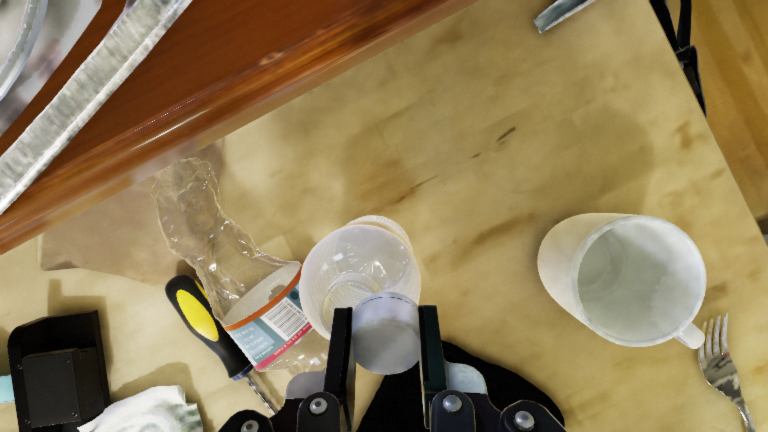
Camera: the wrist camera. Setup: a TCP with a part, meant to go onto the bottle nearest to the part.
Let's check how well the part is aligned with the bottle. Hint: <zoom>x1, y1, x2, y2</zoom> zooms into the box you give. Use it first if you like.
<zoom>240, 160, 510, 430</zoom>
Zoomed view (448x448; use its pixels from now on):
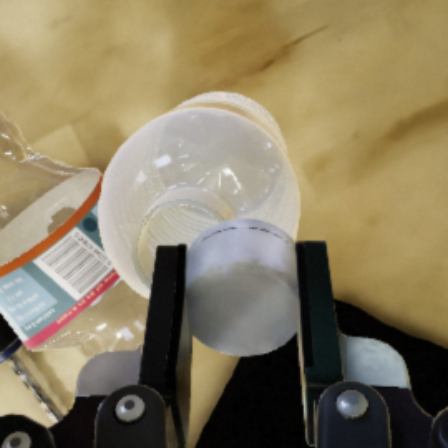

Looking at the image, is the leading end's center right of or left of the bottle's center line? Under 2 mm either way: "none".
Right

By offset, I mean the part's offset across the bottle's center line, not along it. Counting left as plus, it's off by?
-15.4 mm

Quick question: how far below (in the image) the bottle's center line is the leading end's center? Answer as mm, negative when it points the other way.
-0.4

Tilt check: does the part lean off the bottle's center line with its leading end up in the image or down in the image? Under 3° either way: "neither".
Up

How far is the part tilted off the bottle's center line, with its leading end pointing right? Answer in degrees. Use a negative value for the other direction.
0.2
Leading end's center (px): (244, 265)
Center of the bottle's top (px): (182, 250)
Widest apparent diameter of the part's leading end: 117 px
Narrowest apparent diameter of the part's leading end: 93 px
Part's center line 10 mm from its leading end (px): (243, 294)
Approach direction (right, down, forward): [0.03, -0.04, 1.00]
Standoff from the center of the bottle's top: 14.6 mm
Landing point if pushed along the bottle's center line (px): (245, 249)
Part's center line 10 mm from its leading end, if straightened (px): (243, 278)
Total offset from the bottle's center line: 15.4 mm
